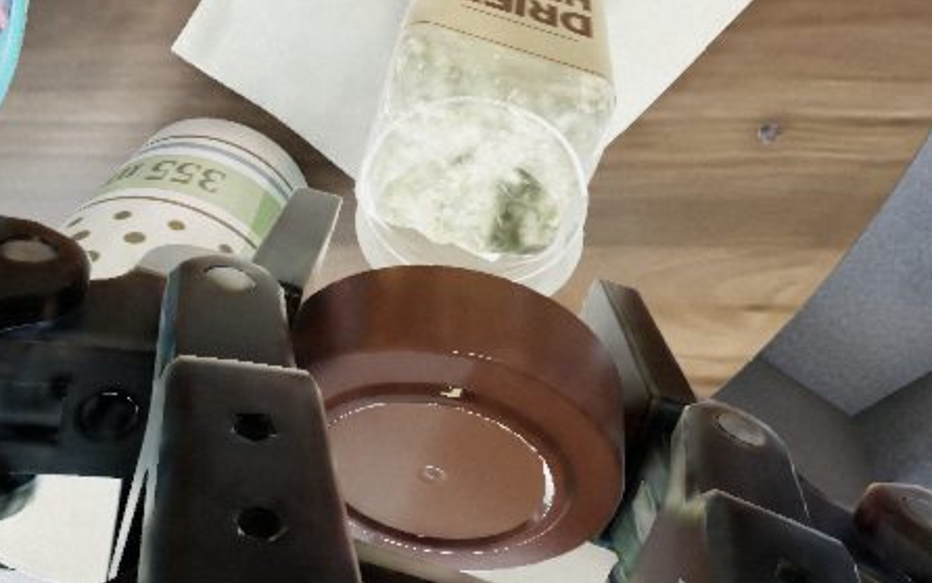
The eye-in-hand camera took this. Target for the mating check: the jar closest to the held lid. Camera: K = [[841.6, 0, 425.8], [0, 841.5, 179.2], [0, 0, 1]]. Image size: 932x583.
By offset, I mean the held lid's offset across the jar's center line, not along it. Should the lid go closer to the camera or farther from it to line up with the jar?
Farther
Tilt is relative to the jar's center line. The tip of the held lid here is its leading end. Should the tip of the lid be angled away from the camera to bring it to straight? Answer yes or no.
yes
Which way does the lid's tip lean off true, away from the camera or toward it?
Toward
